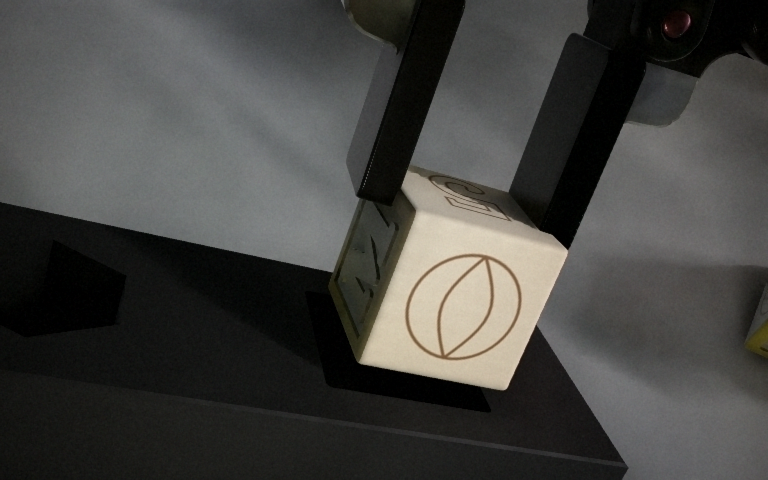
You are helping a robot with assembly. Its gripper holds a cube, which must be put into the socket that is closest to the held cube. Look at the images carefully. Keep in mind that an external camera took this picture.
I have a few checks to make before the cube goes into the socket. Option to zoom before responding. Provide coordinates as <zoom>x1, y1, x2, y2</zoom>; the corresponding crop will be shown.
<zoom>170, 40, 610, 480</zoom>
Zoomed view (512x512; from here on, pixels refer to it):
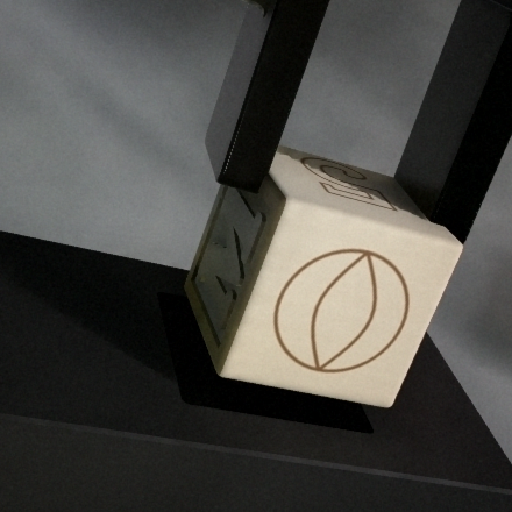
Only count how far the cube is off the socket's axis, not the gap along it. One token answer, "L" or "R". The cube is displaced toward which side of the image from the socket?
R
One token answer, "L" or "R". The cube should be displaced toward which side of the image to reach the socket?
L
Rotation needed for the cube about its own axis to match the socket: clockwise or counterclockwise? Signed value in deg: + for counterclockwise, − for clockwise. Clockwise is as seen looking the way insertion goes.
-0.3
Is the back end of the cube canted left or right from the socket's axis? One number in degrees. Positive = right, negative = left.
-1.0
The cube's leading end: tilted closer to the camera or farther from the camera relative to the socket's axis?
closer
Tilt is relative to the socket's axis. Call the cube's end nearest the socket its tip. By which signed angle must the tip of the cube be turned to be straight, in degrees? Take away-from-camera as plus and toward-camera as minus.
+4.4°
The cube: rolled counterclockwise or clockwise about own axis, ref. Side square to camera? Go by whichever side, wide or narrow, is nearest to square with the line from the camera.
counterclockwise
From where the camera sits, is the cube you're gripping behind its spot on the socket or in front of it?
Behind
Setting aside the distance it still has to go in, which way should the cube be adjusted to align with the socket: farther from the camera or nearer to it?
Nearer
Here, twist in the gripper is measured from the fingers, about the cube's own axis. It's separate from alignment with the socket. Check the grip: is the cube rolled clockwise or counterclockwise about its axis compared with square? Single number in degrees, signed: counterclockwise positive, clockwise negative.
6.1
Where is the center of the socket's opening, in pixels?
(260, 359)
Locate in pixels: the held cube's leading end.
(281, 347)
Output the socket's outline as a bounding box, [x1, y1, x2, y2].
[156, 291, 375, 434]
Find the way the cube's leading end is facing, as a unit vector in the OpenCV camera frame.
[-0.34, 0.89, 0.32]
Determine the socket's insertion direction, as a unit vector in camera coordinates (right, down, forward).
[-0.34, 0.86, 0.39]
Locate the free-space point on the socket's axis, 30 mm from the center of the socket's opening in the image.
(325, 205)
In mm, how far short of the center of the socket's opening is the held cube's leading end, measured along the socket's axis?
3.2 mm
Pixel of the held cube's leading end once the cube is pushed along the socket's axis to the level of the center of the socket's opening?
(275, 362)
